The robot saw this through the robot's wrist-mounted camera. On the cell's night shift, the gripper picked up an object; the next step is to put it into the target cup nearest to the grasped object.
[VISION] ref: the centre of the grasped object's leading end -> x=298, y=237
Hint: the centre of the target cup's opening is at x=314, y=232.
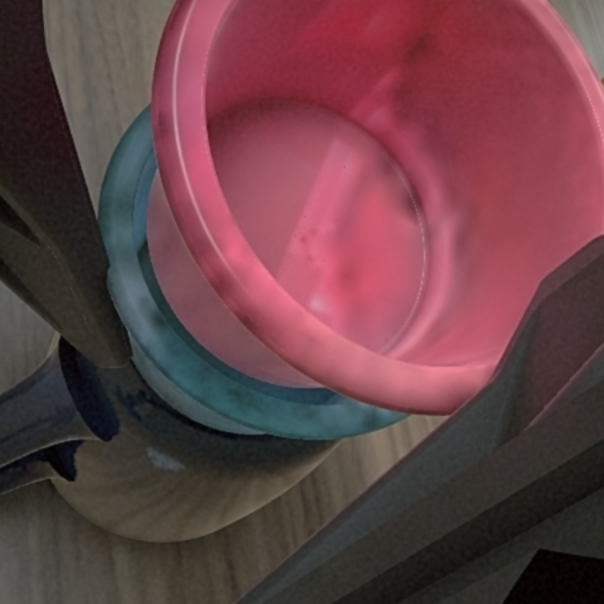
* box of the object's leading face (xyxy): [144, 98, 428, 388]
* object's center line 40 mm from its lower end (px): x=408, y=155
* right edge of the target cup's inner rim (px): x=468, y=261
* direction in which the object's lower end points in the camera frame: [-0.48, 0.26, 0.84]
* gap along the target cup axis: 7 mm
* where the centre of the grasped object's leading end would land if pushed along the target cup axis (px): x=287, y=251
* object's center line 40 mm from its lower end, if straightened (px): x=389, y=124
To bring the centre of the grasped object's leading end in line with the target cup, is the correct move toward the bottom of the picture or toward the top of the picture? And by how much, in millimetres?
up, 5 mm
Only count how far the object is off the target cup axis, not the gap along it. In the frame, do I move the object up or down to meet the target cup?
up
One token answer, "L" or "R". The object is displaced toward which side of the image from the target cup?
L
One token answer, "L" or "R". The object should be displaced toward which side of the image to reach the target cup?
R
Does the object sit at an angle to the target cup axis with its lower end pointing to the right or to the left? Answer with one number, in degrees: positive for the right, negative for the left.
-4.3
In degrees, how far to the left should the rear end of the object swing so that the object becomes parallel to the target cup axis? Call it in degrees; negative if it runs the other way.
4.3
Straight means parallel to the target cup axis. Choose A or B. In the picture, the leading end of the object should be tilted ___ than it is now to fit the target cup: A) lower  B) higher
A
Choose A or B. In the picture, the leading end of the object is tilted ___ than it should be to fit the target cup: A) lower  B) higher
B
